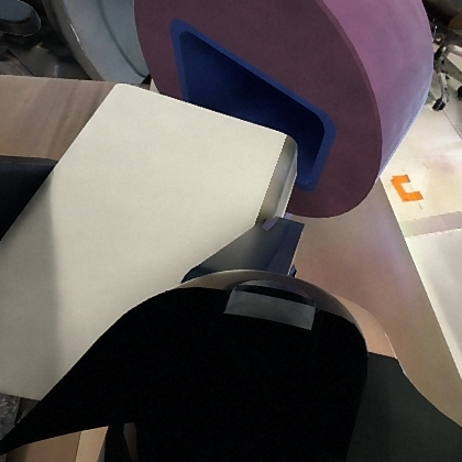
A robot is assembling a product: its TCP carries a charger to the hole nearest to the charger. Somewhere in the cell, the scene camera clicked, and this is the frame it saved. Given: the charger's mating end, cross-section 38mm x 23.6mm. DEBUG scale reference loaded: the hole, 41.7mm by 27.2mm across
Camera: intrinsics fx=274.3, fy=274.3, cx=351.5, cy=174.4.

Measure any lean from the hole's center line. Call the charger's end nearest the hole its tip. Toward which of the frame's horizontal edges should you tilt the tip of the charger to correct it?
Toward the bottom edge
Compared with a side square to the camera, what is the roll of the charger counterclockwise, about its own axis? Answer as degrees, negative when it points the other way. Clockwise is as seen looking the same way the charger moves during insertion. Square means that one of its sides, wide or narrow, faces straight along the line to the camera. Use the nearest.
23
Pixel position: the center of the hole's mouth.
(248, 116)
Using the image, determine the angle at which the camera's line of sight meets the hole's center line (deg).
55
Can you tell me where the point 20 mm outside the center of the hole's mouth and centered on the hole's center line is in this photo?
(182, 161)
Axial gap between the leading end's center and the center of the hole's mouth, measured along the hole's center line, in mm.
9.4 mm
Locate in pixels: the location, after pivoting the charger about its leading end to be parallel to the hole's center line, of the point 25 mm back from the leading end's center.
(111, 208)
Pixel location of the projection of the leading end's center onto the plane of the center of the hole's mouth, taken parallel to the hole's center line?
(248, 117)
